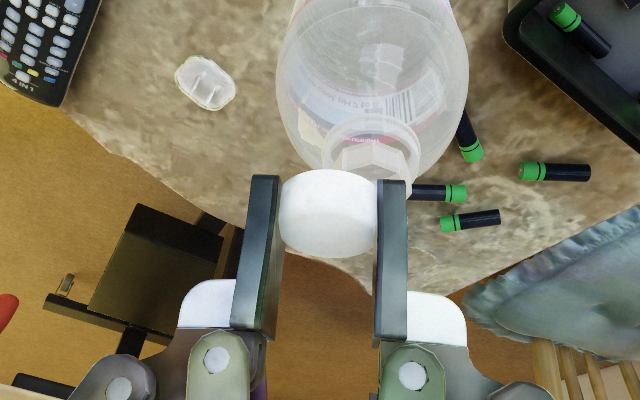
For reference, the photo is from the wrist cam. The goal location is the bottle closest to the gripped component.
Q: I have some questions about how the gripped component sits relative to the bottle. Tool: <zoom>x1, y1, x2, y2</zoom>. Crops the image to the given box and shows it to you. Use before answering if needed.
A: <zoom>160, 30, 420, 290</zoom>
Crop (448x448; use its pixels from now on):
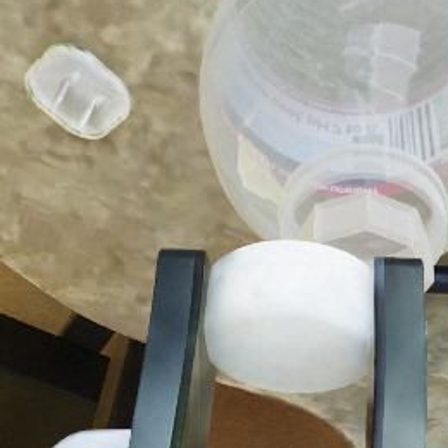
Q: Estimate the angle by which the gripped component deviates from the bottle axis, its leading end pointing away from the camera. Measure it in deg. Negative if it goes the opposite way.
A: -11
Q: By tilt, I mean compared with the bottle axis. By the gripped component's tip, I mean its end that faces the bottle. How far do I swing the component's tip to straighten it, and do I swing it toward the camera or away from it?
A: 11°, away from the camera
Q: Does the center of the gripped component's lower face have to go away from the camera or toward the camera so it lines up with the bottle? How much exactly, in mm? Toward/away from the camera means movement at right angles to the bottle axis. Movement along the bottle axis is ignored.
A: toward, 0.9 mm
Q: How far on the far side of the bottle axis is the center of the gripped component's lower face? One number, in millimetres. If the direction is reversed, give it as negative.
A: 0.9
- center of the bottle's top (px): [362, 277]
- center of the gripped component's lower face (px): [294, 293]
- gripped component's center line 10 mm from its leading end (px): [289, 351]
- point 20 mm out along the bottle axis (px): [362, 381]
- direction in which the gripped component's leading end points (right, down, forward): [0.08, -0.83, 0.55]
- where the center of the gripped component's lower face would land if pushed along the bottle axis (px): [295, 278]
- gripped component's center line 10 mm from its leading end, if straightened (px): [289, 343]
